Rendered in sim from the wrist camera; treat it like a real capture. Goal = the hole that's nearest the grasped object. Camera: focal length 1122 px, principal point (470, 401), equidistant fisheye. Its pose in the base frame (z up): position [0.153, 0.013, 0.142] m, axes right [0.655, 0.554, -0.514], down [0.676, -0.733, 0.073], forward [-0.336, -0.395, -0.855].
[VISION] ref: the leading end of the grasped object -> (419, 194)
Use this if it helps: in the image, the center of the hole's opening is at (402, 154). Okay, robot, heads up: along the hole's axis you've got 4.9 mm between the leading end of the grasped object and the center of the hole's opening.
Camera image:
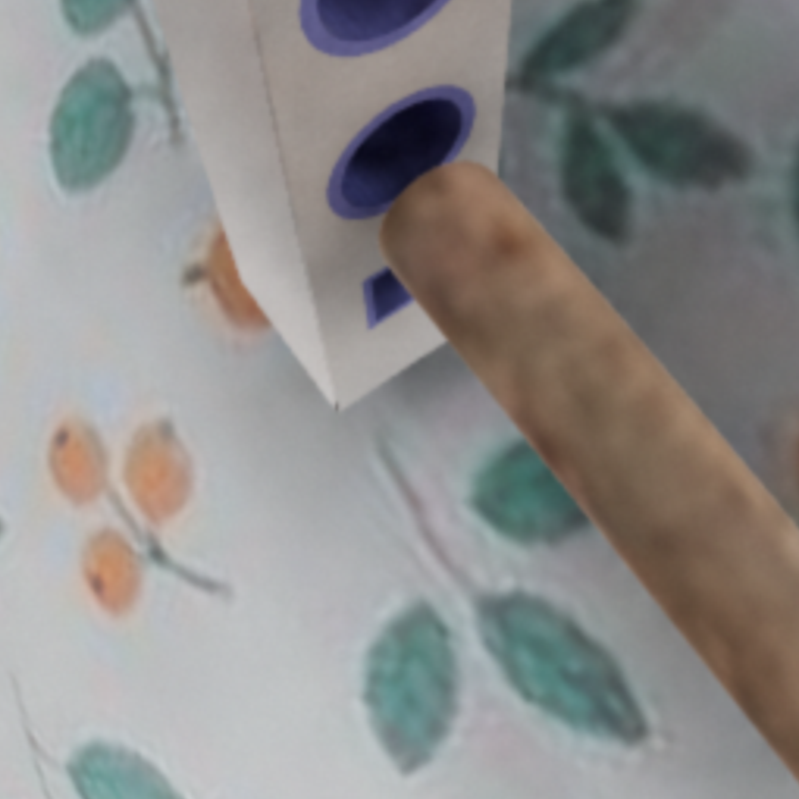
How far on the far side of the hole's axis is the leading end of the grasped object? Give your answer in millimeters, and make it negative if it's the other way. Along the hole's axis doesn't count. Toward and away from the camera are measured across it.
1.7

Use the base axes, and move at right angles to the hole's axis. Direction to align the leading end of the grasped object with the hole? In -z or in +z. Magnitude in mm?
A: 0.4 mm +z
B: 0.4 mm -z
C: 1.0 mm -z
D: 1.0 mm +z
D

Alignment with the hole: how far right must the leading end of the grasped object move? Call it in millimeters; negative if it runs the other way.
1.6

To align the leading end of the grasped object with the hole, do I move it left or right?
Right

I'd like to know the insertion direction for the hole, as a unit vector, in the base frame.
[-0.99, 0.10, 0.00]

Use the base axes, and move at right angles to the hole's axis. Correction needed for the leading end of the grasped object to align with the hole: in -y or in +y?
+y

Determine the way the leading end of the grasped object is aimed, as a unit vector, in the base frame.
[-0.99, 0.11, 0.00]

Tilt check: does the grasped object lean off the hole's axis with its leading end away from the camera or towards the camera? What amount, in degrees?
0°

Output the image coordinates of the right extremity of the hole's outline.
(459, 107)

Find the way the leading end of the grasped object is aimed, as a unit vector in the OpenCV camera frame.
[-0.59, -0.75, 0.29]

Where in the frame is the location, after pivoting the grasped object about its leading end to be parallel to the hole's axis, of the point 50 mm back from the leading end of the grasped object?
(684, 511)

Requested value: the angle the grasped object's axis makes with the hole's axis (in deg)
0°
